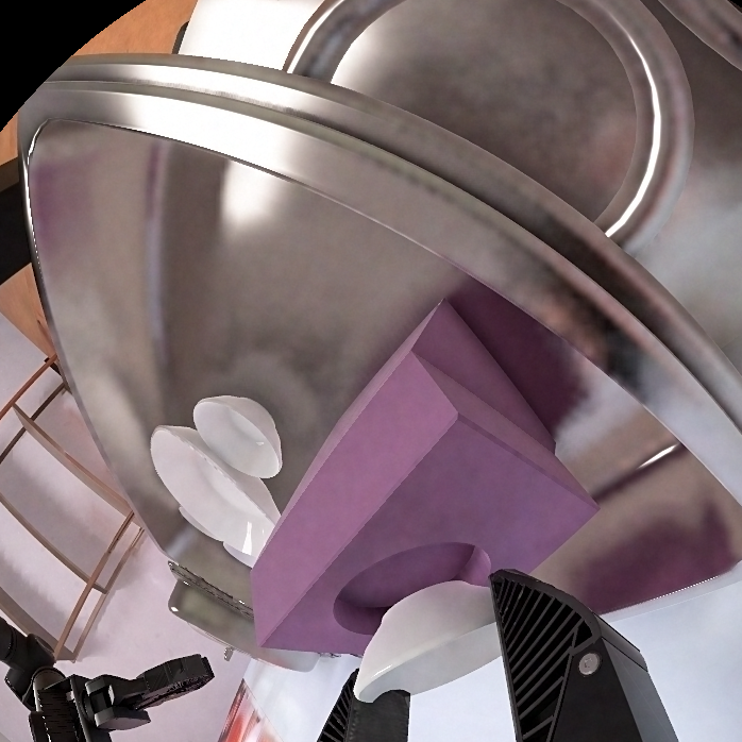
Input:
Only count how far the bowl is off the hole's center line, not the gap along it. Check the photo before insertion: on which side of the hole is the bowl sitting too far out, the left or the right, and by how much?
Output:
The right, 3 mm

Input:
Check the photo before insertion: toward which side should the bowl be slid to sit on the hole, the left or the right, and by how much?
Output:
The left, 3 mm

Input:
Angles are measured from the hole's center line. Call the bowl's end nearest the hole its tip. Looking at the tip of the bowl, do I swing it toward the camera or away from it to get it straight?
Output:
Away

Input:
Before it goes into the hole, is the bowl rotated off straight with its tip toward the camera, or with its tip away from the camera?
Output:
It's rotated with its tip toward the camera.

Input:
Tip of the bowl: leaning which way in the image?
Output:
Left
